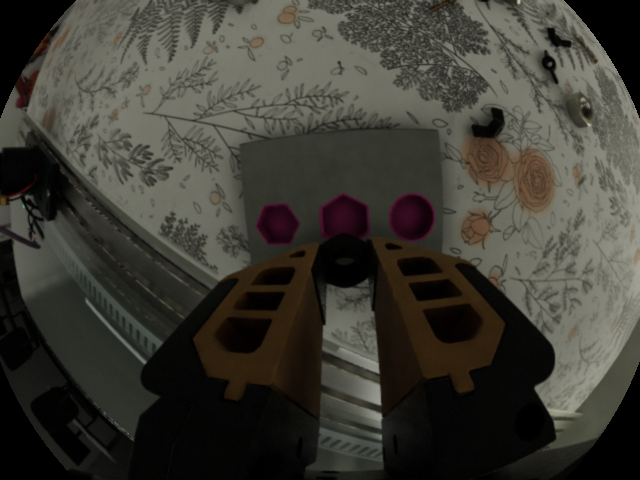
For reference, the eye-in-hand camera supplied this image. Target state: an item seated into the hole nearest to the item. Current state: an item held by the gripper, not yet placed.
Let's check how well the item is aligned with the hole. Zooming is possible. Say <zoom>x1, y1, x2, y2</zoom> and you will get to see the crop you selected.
<zoom>260, 160, 420, 320</zoom>
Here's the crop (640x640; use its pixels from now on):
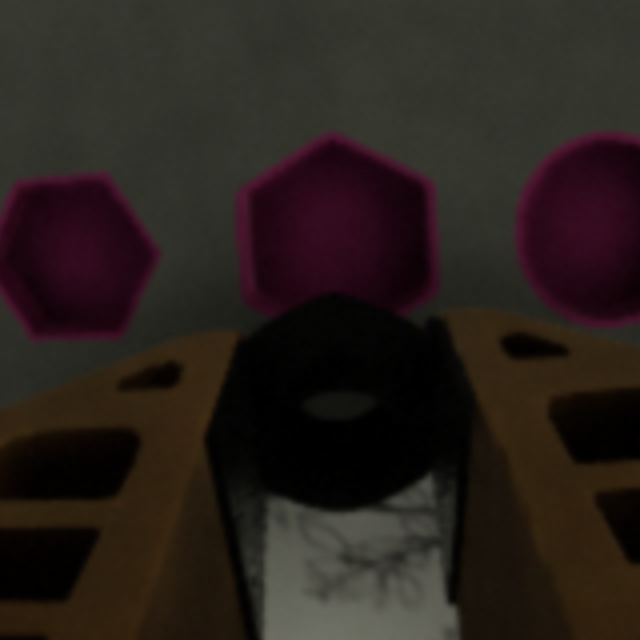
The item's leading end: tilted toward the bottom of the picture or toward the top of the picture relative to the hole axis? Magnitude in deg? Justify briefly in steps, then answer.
Leading end at (336, 372)
10 mm back along its center line: (339, 440)
If it were straight, that would be at (333, 403)
The difference has a component of 39.2 px toward the bottom of the picture
At about 10.72 px/mm, that's 39.2 / 10.72 = 3.7 mm
Its back end leans asin(3.7 / 10) = 22° that way, so its leading end points toward the top of the picture
Answer: up, 22°
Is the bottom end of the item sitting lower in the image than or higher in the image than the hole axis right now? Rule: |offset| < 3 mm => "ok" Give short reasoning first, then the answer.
Leading end at (336, 372), hole at (337, 243)
Gap along the axis ≈ 17.2 mm
Pushed straight in, it lands at (338, 332)
Its miss has a component of 89.4 px toward the bottom of the picture
Scale that way ≈ 8.61 px/mm
Offset = 89.4 / 8.61 = 10.4 mm
Answer: lower
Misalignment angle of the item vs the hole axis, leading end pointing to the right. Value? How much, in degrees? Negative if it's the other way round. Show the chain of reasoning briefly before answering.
Leading end at (336, 372)
10 mm back along its center line: (339, 440)
If it were straight, that would be at (333, 403)
The difference has a component of 6.3 px to the right
At about 11.31 px/mm, that's 6.3 / 11.31 = 0.6 mm
Its back end leans asin(0.6 / 10) = 3° that way, so its leading end points to the left
Answer: -3
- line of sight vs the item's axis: 37°
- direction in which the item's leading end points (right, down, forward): [0.05, -0.56, 0.83]
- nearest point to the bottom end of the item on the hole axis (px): (335, 267)
